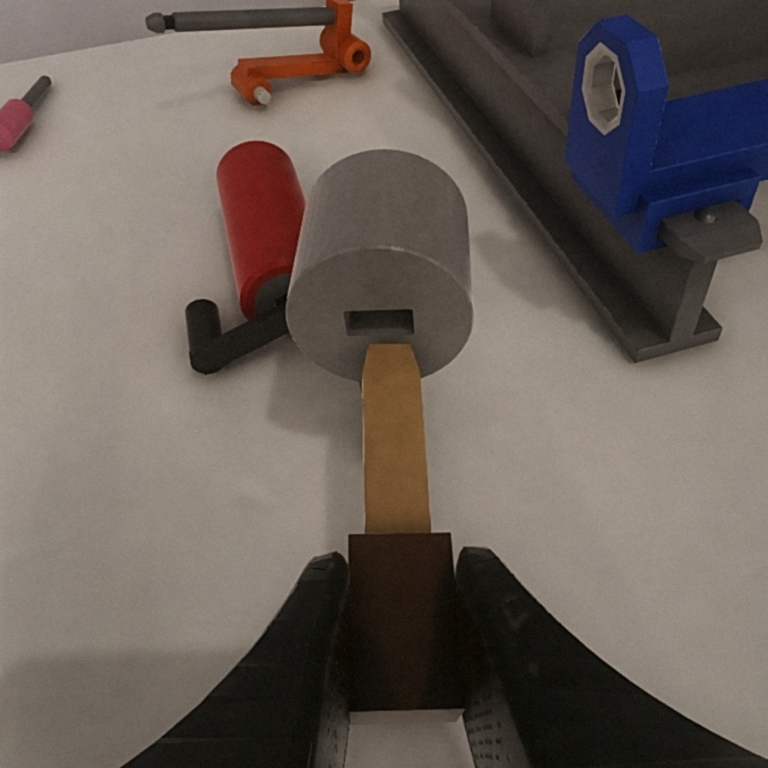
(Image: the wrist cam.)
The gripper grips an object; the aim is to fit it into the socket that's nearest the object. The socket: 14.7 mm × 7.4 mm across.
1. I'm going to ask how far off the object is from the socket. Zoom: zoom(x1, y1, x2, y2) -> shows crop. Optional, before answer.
zoom(220, 270, 530, 580)
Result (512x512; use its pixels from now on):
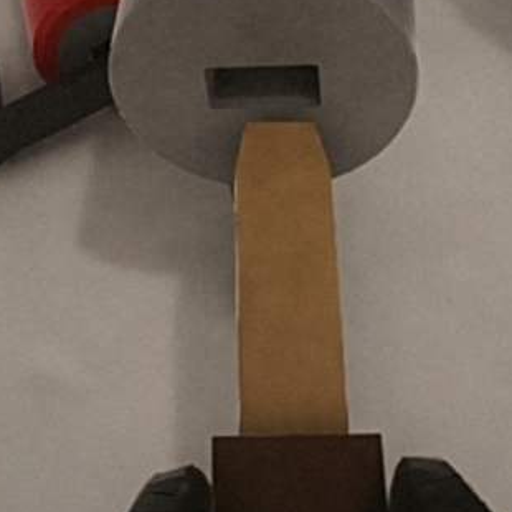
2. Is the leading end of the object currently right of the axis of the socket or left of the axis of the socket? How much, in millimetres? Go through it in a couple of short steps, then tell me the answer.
Leading end at (280, 124), socket at (263, 87)
Gap along the axis ≈ 2.2 mm
Pushed straight in, it lands at (280, 113)
Its miss has a component of 19.1 px right
Scale that way ≈ 7.64 px/mm
Offset = 19.1 / 7.64 = 2.5 mm
Answer: 2.5 mm right
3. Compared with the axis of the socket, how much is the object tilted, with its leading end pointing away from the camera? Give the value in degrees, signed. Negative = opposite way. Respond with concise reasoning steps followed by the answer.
If it were straight, the object would be seen about 45° from end-on
It's seen about 53° from end-on
Its tail end leans 53 - 45 = 8° farther from the camera, so its leading end points closer to the camera
Answer: -8
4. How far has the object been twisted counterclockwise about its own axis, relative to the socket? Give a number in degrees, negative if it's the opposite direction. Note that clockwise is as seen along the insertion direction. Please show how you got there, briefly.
Across its leading end, its midline runs from (243, 125) to (316, 124)
Matched to the socket, that would run from (243, 127) to (316, 122)
So it's rolled about 6° clockwise
Answer: -6
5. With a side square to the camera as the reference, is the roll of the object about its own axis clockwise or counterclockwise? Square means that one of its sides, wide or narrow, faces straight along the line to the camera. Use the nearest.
clockwise
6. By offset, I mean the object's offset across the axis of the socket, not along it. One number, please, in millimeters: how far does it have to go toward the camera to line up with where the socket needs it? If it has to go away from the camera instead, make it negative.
+4.5 mm
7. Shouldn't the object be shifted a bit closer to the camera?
Yes
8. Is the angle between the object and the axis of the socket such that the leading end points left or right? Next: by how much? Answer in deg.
4° left
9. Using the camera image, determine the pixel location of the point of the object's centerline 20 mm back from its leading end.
(285, 255)
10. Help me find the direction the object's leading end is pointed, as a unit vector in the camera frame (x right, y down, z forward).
[-0.03, -0.83, 0.56]
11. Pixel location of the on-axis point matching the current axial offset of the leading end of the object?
(262, 99)
